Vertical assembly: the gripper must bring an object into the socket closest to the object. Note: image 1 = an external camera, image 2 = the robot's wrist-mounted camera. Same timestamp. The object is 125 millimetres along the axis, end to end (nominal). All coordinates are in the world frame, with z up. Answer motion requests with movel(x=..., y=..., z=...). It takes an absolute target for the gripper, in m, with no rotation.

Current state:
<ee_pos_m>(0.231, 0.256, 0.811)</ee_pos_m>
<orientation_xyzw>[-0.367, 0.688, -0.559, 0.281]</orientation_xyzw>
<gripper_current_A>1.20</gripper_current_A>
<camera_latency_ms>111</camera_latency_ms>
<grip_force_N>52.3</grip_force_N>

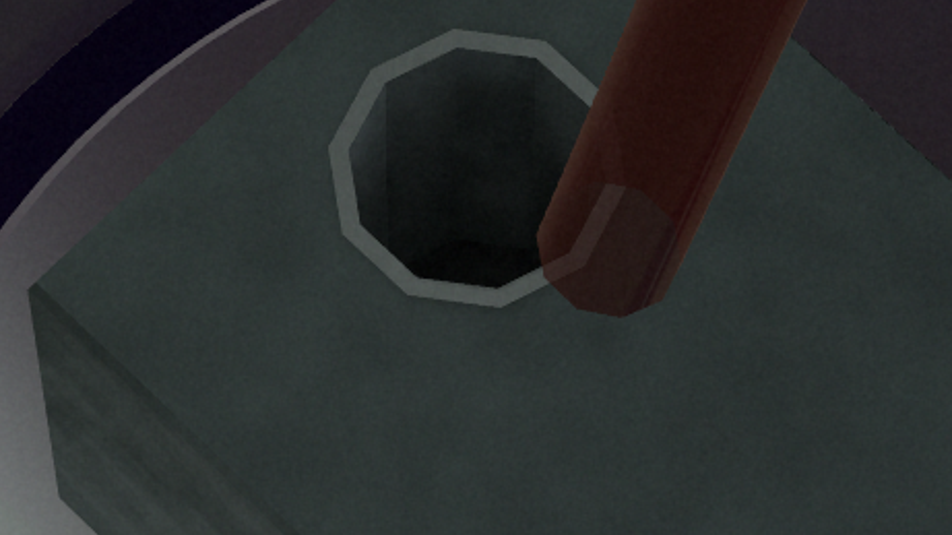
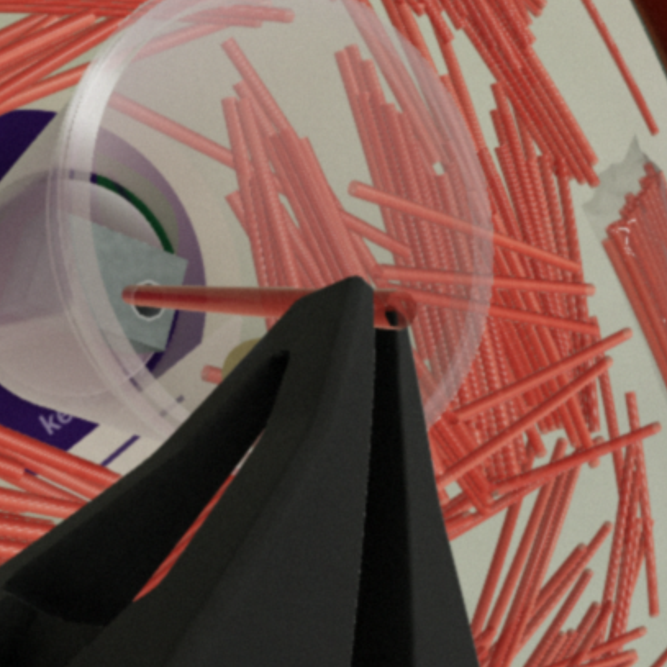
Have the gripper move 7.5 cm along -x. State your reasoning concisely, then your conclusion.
Now at (0.231, 0.256, 0.811)
Move by (-0.075, 0.000, 0.000)
x: 0.231 - 0.075 = 0.156
y: 0.256 + 0.000 = 0.256
z: 0.811 + 0.000 = 0.811
=> movel(x=0.156, y=0.256, z=0.811)

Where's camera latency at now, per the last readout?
111 ms
